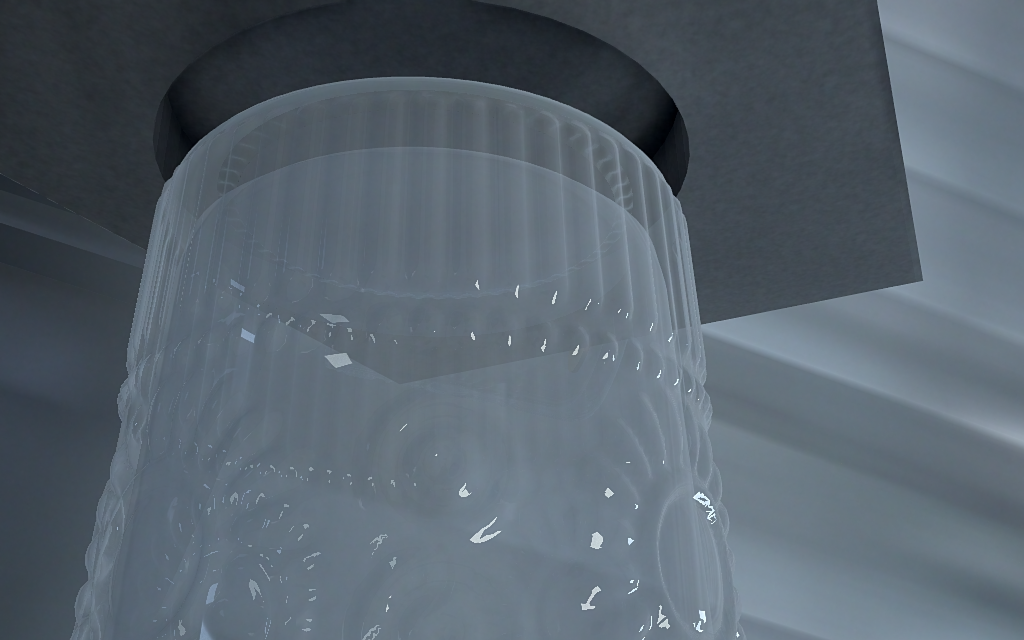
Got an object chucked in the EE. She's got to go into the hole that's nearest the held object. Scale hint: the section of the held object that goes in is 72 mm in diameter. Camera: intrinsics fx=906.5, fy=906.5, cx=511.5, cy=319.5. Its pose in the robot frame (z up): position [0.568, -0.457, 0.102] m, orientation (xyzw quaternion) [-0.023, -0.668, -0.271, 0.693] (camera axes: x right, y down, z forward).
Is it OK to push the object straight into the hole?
Not yet. Shift the object 3.2 mm towards the camera. Then guide it straight in.

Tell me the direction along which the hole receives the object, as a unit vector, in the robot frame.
[-0.73, -0.62, -0.28]

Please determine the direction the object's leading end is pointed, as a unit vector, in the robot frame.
[-0.73, -0.63, -0.27]

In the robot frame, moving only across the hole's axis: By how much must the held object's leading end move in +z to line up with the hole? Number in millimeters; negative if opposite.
-0.6
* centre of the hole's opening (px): x=428, y=183
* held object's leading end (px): x=429, y=215
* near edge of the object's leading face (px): x=430, y=65
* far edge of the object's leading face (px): x=427, y=307
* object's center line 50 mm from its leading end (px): x=419, y=575
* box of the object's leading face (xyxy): [184, 65, 662, 307]
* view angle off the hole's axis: 58.1 degrees
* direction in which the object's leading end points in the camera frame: [-0.01, -0.92, 0.39]
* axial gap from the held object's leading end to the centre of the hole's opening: 3.4 mm
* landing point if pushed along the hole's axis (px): x=429, y=194
